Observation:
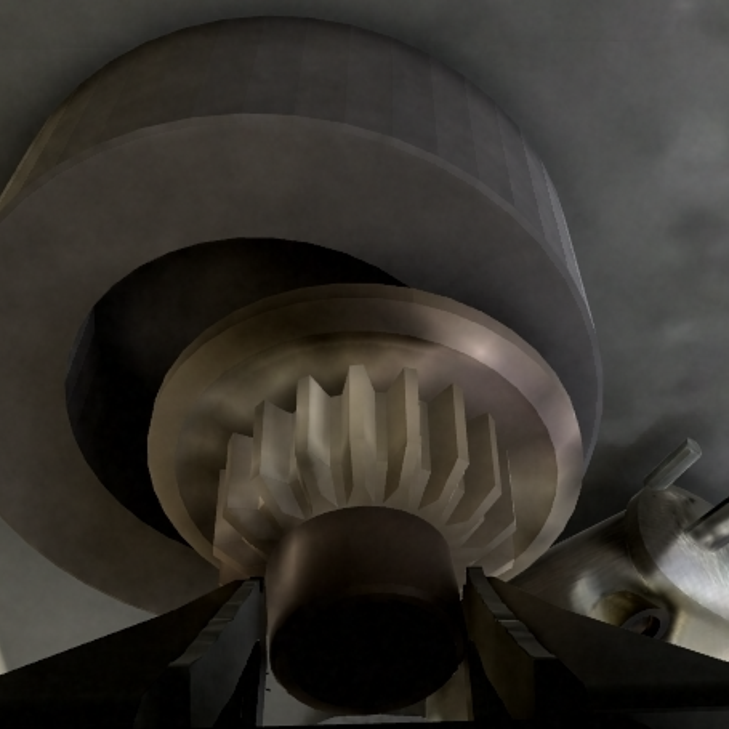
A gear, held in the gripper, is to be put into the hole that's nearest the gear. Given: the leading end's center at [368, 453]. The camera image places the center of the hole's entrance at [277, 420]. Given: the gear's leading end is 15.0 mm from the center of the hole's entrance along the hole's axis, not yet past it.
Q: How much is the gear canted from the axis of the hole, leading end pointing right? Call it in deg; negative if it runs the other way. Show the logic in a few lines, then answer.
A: Leading end at [368, 453]
30 mm back along its center line: [366, 579]
If it were straight, that would be at [366, 571]
The difference has a component of 1.0 px right
At about 6.02 px/mm, that's 1.0 / 6.02 = 0.2 mm
Its tail end leans asin(0.2 / 30) = 0° that way
=> 0
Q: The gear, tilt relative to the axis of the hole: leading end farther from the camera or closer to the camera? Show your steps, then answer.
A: If it were straight, the gear would be seen about 41° from end-on
It's seen about 44° from end-on
Its tail end leans 44 - 41 = 3° farther from the camera, so its leading end points closer to the camera
=> Closer
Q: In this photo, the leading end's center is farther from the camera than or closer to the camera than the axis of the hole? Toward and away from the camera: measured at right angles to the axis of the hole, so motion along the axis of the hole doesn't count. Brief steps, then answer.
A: Leading end at [368, 453], hole at [277, 420]
Gap along the axis ≈ 15.0 mm
Pushed straight in, it lands at [369, 403]
Its miss has a component of 23.0 px closer to the camera
Scale that way ≈ 3.93 px/mm
Offset = 23.0 / 3.93 = 5.9 mm
=> Closer
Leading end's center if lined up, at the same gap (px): [271, 471]
